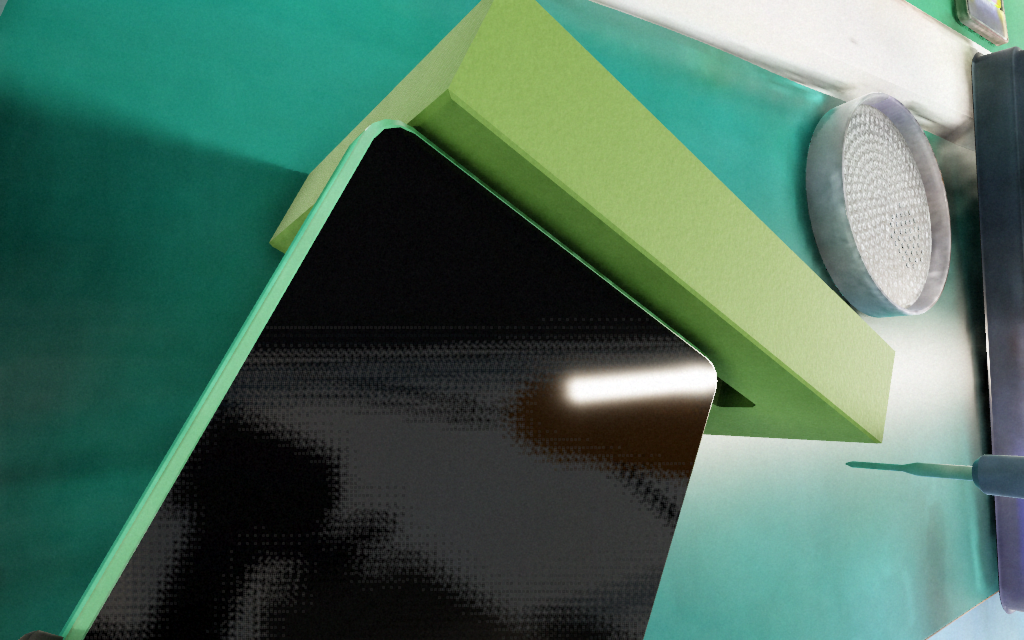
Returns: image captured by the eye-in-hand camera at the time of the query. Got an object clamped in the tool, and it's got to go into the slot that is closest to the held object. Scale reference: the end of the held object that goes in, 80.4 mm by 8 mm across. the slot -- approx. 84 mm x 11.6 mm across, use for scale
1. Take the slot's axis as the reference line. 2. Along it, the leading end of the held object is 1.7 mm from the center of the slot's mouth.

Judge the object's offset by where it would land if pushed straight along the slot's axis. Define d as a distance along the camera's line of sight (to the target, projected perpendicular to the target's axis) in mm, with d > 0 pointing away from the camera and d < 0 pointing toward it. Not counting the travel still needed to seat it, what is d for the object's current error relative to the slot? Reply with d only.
-22
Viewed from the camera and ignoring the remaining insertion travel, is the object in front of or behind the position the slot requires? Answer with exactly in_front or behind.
in_front
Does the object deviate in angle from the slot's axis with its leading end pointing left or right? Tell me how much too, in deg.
2° right
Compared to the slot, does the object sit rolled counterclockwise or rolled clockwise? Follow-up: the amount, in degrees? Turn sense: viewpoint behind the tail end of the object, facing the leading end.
0°
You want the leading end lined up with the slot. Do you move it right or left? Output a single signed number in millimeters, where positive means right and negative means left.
12
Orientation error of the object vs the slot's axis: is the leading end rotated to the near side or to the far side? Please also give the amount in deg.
1° to the near side
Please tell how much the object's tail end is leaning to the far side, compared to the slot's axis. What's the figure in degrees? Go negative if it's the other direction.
1
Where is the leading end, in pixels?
[570, 259]
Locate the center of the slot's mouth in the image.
[617, 321]
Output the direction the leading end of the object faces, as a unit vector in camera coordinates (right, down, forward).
[0.37, -0.87, 0.33]
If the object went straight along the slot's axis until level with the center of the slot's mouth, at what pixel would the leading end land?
[573, 250]
